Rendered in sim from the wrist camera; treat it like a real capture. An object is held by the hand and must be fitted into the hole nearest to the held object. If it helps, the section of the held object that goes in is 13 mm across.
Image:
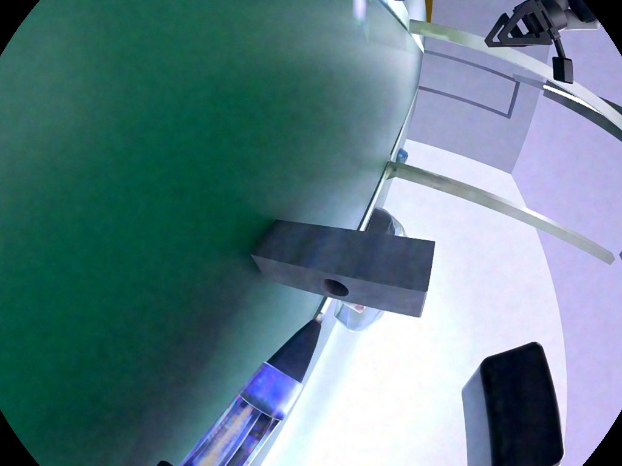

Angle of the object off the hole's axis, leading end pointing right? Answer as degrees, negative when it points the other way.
6

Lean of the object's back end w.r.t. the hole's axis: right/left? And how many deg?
Left, 6°

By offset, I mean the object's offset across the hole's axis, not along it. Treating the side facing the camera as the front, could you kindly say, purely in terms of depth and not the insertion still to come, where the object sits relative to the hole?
Behind it

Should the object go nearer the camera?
Yes

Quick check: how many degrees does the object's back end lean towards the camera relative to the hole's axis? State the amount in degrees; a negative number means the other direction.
-3

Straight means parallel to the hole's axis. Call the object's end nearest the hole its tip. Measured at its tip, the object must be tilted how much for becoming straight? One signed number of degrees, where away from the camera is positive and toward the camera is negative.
+3°
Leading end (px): x=322, y=313
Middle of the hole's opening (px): x=334, y=288
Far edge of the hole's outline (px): x=331, y=294
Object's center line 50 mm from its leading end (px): x=261, y=404
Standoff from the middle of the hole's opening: 13.6 mm
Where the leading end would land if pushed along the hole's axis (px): x=333, y=290
